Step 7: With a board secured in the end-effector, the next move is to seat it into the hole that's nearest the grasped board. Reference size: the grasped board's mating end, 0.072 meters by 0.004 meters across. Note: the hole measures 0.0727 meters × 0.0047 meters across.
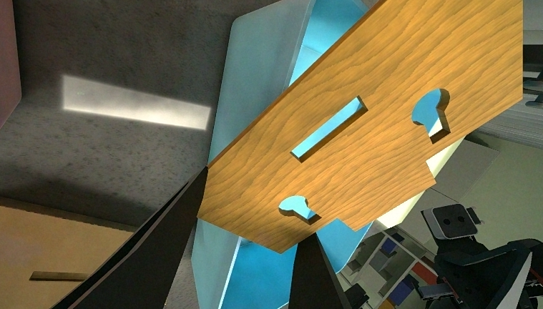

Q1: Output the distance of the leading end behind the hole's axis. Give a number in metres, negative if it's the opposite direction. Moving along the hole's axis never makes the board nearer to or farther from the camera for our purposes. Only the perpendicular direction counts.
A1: +0.003
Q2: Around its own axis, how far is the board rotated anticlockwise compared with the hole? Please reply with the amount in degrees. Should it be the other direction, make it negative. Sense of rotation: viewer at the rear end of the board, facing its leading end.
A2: -12
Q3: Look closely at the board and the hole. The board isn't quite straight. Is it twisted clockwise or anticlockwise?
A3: clockwise
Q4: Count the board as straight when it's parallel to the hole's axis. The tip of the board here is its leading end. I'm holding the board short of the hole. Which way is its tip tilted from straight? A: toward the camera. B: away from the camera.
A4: B
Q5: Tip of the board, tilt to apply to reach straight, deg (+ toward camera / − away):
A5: 3°
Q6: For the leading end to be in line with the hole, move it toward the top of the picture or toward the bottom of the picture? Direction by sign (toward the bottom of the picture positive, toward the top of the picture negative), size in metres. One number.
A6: 0.000
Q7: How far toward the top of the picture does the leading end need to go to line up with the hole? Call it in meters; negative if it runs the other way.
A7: 0.000
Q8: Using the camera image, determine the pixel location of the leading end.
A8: (235, 231)
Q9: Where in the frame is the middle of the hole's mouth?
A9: (102, 278)
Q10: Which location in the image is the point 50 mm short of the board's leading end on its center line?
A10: (312, 173)
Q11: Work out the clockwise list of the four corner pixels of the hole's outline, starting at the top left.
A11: (33, 271), (152, 276), (151, 283), (28, 280)
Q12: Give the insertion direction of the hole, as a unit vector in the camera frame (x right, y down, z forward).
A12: [-0.85, 0.41, 0.33]
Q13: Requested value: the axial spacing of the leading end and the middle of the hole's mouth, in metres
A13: 0.114 m
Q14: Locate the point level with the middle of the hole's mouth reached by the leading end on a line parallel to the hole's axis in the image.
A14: (107, 276)
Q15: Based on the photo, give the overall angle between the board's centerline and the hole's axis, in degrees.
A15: 15°
